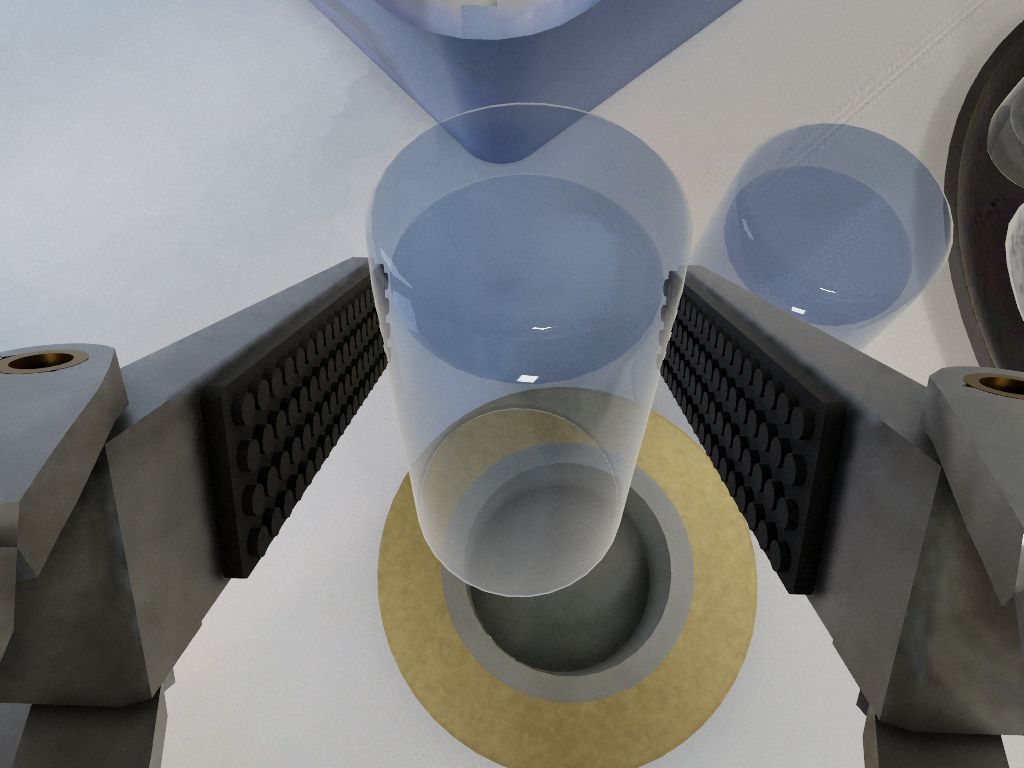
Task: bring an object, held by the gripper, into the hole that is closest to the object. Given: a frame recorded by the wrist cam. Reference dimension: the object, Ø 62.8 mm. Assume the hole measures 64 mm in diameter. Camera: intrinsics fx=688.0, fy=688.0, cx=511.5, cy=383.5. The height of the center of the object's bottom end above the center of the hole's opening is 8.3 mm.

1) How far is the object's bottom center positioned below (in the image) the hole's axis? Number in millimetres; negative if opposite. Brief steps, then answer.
Bottom at (519, 495), hole at (567, 564)
Gap along the axis ≈ 8.3 mm
Pushed straight in, it lands at (518, 500)
Its miss has a component of 63.4 px toward the top of the picture
Scale that way ≈ 3.22 px/mm
Offset = 63.4 / 3.22 = 19.7 mm
So: -19.7

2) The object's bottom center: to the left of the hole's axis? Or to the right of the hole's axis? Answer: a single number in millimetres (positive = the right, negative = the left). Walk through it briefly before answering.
Bottom at (519, 495), hole at (567, 564)
Gap along the axis ≈ 8.3 mm
Pushed straight in, it lands at (518, 500)
Its miss has a component of 47.7 px to the left
Scale that way ≈ 3.18 px/mm
Offset = 47.7 / 3.18 = 15.0 mm
So: -15.0

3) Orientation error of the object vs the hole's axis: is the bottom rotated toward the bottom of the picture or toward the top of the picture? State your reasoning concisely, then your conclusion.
Bottom at (519, 495)
50 mm back along its center line: (521, 417)
If it were straight, that would be at (522, 453)
The difference has a component of 37.4 px toward the top of the picture
At about 3.95 px/mm, that's 37.4 / 3.95 = 9.5 mm
Its rear end leans asin(9.5 / 50) = 11° that way, so its bottom points toward the bottom of the picture
So: Down

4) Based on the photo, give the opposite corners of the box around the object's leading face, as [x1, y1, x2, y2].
[418, 407, 620, 597]

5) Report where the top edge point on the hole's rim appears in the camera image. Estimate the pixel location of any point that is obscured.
(564, 462)

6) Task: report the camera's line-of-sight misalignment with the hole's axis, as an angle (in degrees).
8

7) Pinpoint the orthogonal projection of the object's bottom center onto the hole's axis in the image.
(569, 561)
